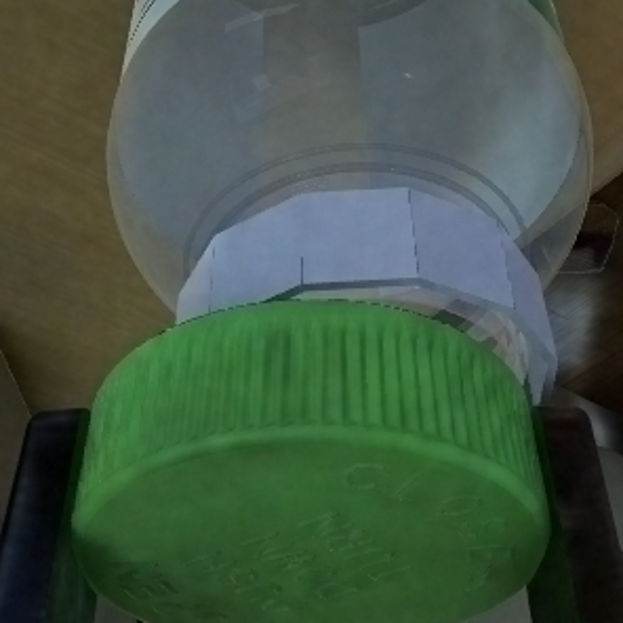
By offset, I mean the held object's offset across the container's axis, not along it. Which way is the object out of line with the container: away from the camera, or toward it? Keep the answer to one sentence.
It is out of line away from the camera.
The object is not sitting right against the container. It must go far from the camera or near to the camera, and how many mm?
Near to the camera, by 3 mm.
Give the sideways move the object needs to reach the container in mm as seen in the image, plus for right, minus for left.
+7 mm
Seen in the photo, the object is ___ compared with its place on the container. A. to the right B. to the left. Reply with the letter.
B
